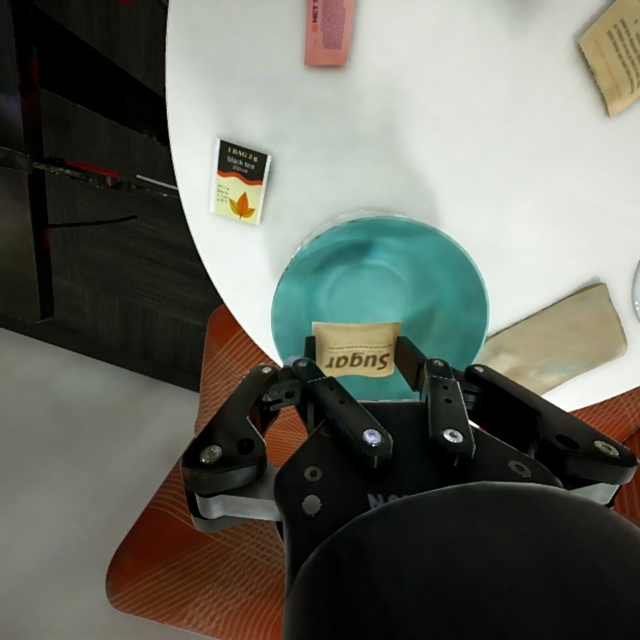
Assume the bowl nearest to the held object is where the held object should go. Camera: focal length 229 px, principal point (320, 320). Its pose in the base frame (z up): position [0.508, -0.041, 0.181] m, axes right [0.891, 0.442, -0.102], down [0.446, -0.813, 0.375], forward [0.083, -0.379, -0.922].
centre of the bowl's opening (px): (374, 331)
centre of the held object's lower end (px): (354, 352)
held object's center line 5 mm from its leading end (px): (355, 355)
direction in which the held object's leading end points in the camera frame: [-0.03, -0.35, 0.94]
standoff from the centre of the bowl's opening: 20 mm
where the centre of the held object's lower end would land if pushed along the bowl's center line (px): (353, 340)
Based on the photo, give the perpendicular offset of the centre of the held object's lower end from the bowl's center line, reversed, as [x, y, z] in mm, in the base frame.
[10.9, 14.7, 0.0]
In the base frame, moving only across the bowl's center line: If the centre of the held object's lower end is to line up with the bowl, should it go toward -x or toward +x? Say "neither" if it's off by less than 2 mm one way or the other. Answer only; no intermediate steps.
+x
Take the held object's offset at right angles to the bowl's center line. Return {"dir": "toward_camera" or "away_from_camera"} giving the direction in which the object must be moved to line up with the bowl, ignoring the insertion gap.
{"dir": "toward_camera"}
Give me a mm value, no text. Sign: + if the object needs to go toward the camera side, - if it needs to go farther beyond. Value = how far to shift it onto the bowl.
5
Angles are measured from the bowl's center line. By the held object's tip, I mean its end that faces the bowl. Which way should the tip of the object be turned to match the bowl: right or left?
Right
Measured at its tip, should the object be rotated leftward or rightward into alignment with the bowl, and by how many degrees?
Rightward, 8°
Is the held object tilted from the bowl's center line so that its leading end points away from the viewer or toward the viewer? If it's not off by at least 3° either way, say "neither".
neither
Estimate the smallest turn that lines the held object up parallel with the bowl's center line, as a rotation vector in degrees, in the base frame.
[5, -6, 0]
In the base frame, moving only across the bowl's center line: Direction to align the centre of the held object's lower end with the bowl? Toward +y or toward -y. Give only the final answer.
+y
